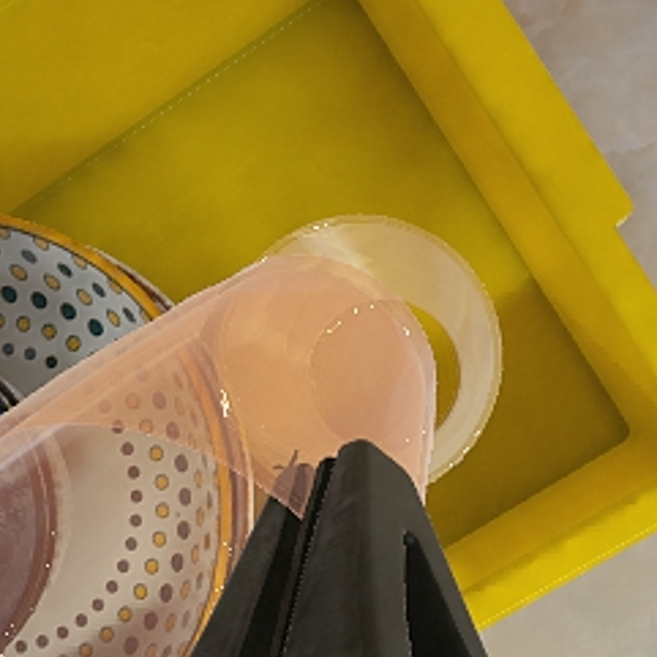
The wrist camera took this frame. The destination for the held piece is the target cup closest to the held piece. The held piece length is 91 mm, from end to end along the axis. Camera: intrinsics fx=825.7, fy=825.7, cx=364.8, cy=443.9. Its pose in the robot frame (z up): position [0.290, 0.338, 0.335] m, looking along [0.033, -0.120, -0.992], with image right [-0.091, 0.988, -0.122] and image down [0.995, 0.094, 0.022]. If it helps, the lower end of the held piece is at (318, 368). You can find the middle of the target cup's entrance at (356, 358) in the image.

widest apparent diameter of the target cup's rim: 275 px
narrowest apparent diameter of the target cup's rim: 269 px
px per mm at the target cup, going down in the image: 3.4
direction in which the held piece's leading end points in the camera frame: [0.26, -0.55, 0.79]
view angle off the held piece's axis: 35°

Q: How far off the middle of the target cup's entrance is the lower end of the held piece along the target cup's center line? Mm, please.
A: Can't tell exactly when looking along the axis: about 19 to 44 mm. A side view would settle it.
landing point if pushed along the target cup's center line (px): (337, 375)

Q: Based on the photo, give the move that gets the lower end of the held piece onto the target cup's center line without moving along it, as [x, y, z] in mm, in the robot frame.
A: [-5.3, 5.2, 0.0]

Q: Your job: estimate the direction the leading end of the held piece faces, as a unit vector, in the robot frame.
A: [-0.55, 0.11, -0.83]

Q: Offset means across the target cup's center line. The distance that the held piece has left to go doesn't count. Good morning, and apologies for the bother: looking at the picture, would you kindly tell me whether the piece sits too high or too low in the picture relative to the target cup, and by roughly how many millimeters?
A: Too low, by 4.8 mm

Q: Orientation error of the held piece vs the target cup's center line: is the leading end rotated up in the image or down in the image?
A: up

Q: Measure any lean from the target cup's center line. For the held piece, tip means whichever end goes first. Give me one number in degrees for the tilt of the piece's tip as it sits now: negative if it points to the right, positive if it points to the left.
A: -9°

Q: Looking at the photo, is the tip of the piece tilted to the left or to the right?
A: To the right.

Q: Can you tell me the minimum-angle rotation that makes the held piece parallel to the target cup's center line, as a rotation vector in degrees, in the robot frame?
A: [-7, -33, 0]

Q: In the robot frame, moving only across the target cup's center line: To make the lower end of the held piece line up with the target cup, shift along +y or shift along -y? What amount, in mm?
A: +y, 5.2 mm
